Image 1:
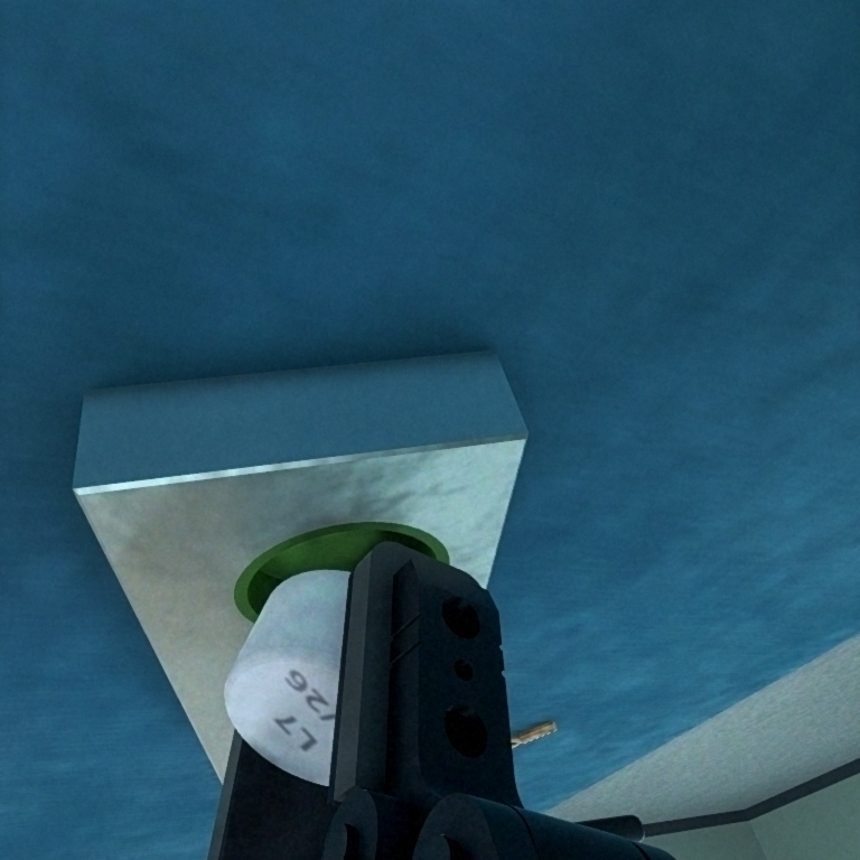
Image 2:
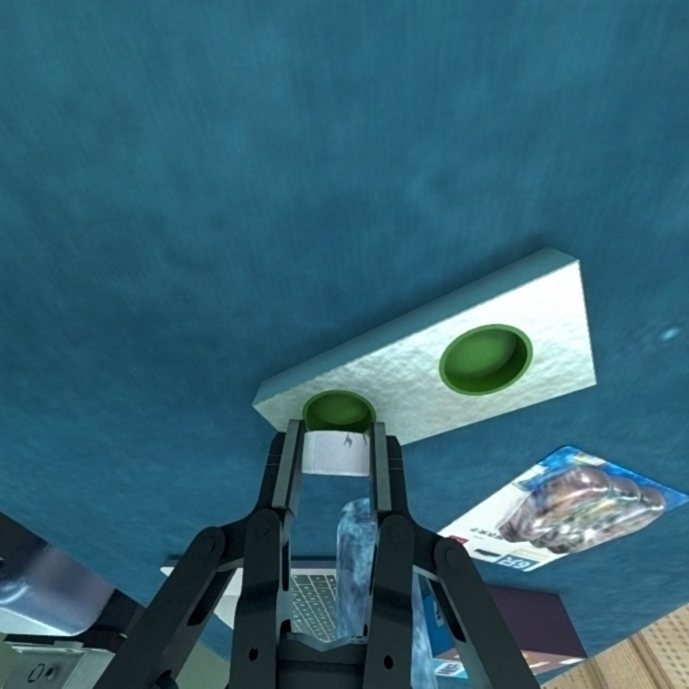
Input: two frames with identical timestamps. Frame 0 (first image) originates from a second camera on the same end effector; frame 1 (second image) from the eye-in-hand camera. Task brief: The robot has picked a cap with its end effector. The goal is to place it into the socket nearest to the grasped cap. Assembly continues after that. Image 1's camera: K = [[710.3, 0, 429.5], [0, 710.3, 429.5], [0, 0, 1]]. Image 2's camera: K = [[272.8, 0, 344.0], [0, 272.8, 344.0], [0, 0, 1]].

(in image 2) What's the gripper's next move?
Swing the cap's rear end 31° toward the viewer, pivoting on its leading end. Then guide it straight in.
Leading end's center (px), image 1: (352, 640)
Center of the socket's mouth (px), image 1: (345, 584)
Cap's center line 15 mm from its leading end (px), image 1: (321, 713)
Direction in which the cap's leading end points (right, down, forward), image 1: [0.23, -0.51, 0.83]
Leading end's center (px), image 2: (337, 435)
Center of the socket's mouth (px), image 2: (339, 417)
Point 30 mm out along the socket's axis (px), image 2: (334, 470)
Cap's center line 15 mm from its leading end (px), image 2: (335, 469)
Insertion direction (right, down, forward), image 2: [0.05, -0.54, 0.84]
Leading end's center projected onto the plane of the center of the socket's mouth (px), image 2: (338, 418)
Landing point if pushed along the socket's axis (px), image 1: (343, 583)
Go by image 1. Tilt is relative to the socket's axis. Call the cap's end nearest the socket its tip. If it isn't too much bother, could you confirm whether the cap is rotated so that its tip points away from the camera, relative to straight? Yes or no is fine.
Yes
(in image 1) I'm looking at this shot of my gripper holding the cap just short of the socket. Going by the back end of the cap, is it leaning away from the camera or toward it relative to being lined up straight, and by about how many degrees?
Toward the camera, 19°
